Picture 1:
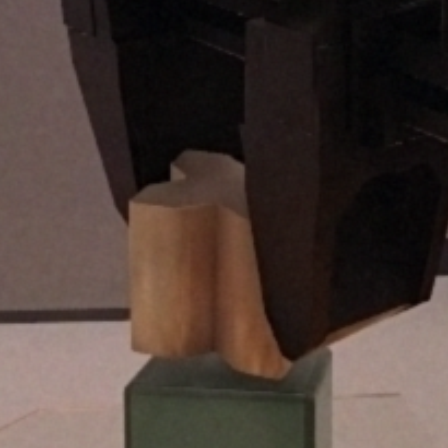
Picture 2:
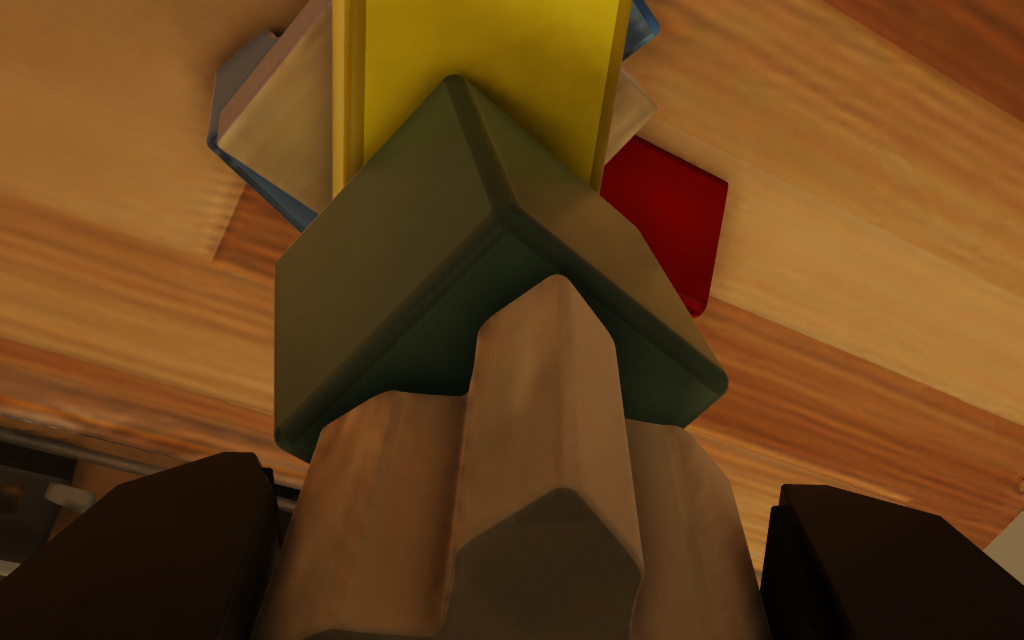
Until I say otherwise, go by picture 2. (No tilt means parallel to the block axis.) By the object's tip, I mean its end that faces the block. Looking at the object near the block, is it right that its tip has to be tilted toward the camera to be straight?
Yes

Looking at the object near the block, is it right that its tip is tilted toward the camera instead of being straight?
No

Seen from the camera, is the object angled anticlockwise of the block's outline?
No

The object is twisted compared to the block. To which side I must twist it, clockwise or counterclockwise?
Counterclockwise

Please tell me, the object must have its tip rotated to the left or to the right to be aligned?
To the left.

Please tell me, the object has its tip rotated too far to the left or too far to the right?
Too far to the right.

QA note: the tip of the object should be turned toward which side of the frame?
Left
